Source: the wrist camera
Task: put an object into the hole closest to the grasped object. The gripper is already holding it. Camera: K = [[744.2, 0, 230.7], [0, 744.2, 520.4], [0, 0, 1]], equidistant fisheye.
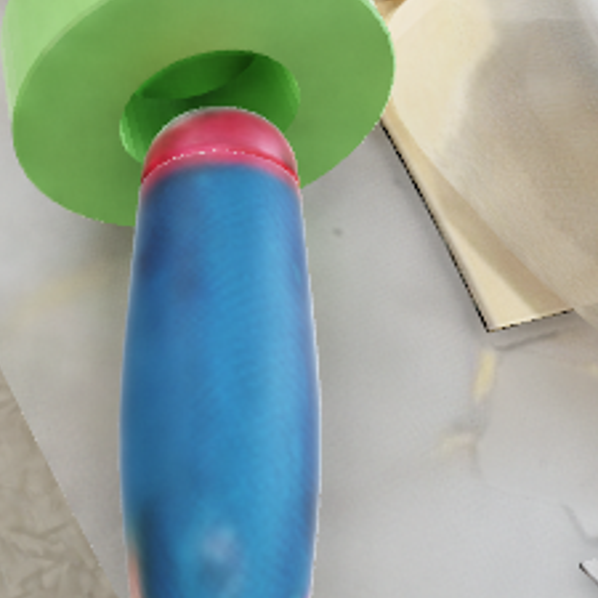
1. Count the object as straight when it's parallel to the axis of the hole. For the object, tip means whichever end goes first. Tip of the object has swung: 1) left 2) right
2
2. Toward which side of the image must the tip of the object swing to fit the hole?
Left
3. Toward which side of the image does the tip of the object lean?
Right
